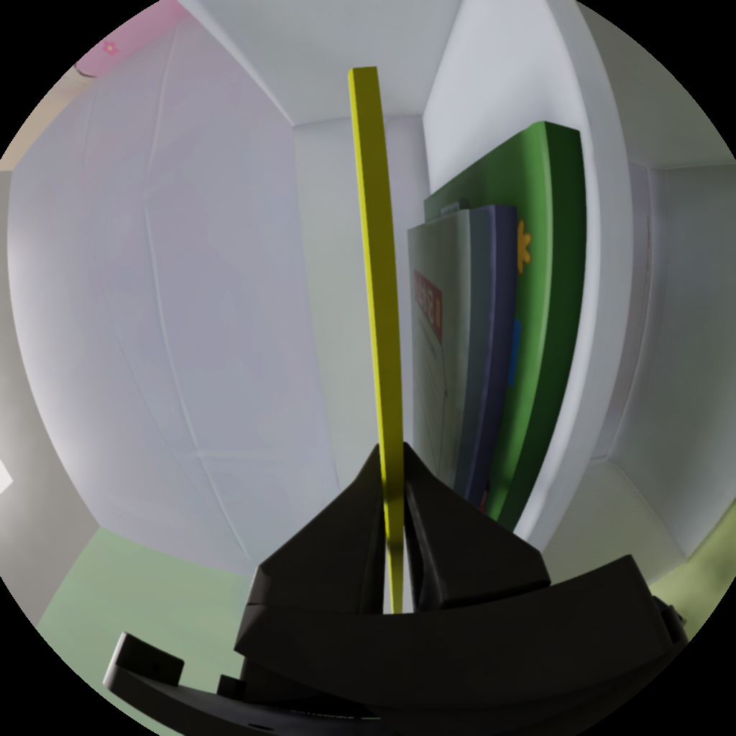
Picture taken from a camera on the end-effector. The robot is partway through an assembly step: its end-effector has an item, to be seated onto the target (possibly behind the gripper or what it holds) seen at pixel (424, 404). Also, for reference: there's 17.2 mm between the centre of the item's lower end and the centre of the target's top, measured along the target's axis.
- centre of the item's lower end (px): [392, 387]

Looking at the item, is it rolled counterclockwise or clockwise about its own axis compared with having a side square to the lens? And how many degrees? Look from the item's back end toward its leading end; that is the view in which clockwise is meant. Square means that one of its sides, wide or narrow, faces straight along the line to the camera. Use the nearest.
clockwise, 28 degrees
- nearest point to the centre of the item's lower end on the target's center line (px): [393, 406]
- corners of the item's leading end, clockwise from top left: [376, 66], [402, 618], [393, 451], [376, 194]

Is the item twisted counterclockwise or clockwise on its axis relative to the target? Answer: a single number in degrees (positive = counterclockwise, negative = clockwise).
1
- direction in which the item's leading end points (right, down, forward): [1.00, -0.06, -0.06]
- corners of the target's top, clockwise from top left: [406, 229], [459, 207], [428, 594], [413, 450]
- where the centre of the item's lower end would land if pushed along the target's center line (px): [424, 385]

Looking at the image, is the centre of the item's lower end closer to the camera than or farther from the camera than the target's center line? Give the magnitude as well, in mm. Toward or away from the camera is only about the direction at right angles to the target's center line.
Unclear from this view: somewhere between 17.0 mm closer and 4.0 mm farther. A closer look or another angle would help.

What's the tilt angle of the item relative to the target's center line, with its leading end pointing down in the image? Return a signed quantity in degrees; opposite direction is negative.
0

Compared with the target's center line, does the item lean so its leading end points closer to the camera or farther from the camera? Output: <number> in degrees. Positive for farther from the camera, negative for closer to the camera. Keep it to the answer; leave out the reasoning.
1
